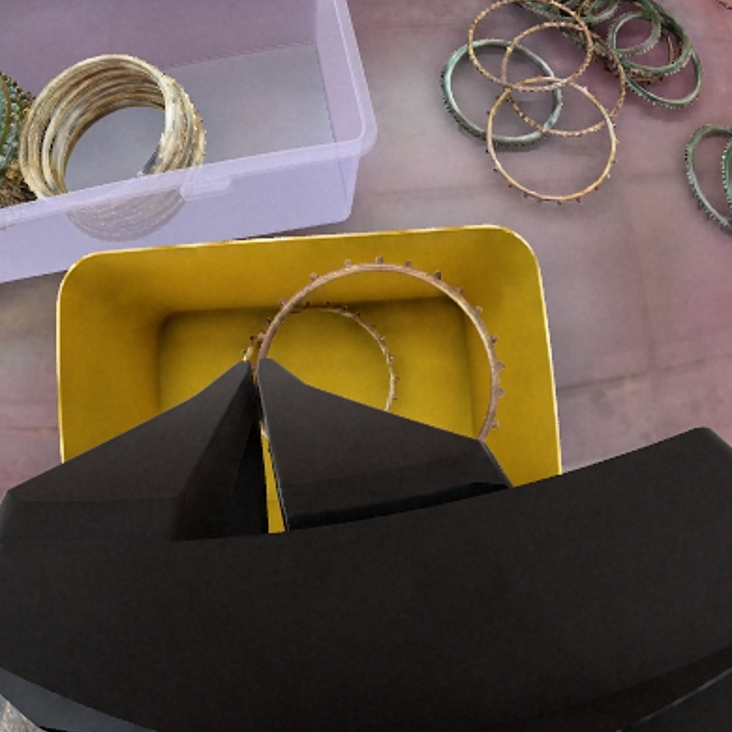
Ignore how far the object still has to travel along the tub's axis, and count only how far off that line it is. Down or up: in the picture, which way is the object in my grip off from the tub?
up
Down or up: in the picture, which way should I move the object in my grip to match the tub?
down
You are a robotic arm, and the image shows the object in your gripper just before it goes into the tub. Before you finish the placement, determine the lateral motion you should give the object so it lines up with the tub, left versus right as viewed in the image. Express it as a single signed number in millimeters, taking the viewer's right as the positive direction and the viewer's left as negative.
-18.5 mm
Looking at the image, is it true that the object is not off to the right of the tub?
No
